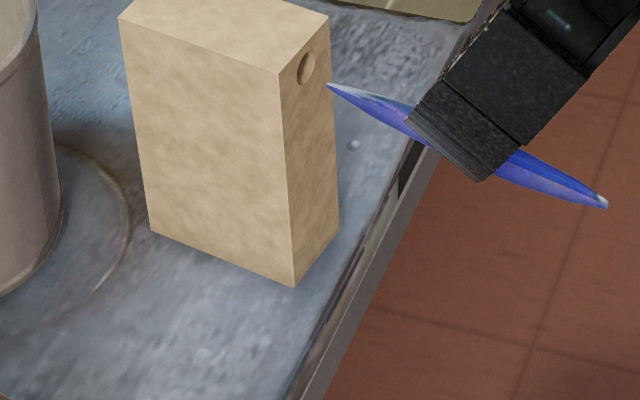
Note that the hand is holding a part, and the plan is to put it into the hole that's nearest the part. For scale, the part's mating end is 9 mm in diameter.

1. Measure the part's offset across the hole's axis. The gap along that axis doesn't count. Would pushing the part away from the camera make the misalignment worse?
Yes

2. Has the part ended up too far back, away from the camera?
Yes

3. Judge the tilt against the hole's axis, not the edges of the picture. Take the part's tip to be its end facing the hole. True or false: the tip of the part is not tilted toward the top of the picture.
False

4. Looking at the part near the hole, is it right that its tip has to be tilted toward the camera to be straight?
No

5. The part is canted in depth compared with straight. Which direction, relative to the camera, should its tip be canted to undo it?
Away from the camera

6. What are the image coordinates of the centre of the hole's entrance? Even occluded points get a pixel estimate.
(306, 67)

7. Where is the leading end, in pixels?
(326, 84)

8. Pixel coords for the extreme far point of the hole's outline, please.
(313, 70)

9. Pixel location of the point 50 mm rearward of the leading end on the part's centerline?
(487, 153)

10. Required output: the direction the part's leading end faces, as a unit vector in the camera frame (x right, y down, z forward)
[-0.88, -0.40, 0.27]

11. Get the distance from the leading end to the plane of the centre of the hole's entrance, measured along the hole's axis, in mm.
6.9 mm

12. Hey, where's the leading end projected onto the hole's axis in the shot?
(327, 75)

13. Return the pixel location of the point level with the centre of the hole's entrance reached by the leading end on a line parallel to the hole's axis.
(305, 77)

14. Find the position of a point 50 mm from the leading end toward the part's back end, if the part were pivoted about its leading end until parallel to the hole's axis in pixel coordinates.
(486, 140)
